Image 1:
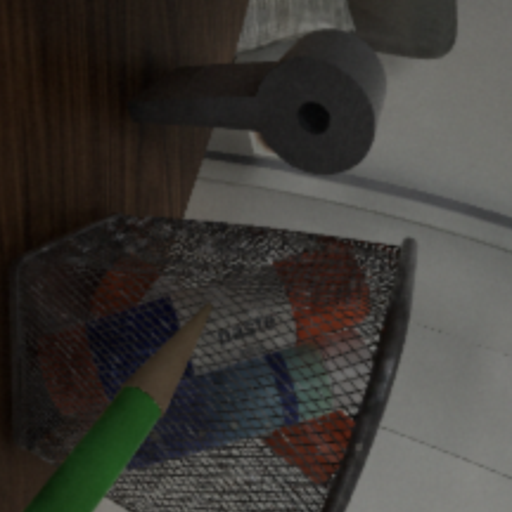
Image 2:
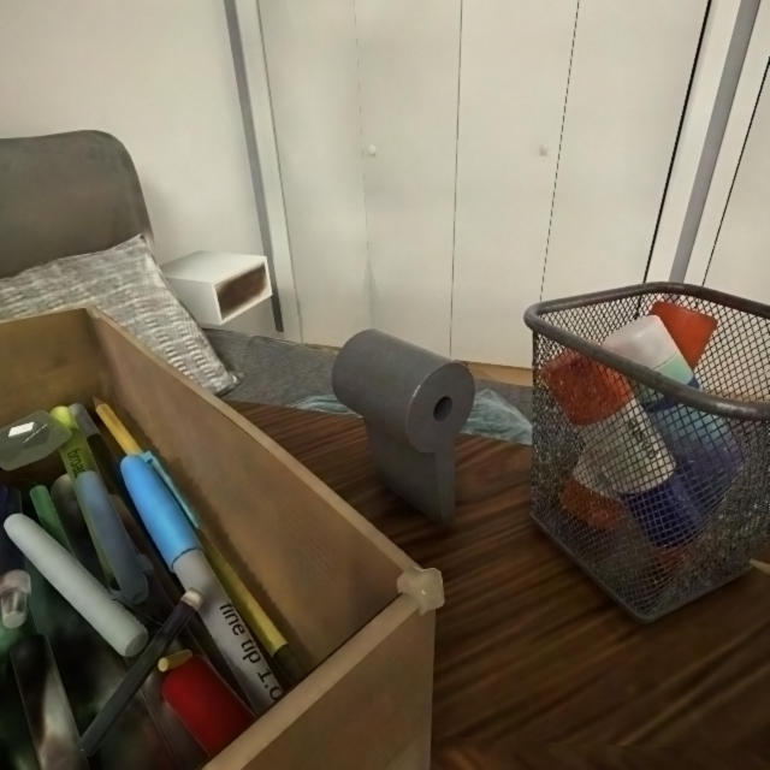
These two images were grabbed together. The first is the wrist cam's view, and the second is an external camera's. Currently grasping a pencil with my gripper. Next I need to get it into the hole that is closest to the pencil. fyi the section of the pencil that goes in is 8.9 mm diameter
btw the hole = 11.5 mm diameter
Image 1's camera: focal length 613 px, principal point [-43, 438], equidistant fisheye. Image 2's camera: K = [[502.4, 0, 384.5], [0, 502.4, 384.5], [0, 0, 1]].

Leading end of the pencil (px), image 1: [209, 305]
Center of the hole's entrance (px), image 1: [313, 118]
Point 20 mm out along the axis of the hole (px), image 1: [302, 137]
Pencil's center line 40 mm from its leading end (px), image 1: [91, 468]
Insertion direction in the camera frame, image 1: [0.60, -0.69, 0.41]
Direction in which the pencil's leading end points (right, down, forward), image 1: [0.63, -0.75, 0.20]
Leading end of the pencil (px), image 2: [749, 560]
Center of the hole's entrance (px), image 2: [442, 408]
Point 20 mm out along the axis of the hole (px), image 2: [479, 427]
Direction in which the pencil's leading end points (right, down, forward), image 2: [-0.77, -0.38, 0.51]
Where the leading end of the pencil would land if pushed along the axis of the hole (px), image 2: [441, 404]
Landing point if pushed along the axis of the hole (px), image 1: [321, 115]
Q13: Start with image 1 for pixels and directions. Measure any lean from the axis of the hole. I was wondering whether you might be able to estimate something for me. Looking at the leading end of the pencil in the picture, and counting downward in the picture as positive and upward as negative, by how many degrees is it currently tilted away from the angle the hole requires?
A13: -12°
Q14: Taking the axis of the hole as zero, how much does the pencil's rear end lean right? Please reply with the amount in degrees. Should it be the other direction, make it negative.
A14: -3
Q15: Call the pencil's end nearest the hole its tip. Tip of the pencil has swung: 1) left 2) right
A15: 2
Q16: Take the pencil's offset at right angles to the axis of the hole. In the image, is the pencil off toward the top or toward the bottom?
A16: Top
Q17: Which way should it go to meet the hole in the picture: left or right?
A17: Left
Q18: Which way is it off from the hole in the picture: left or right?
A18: Right
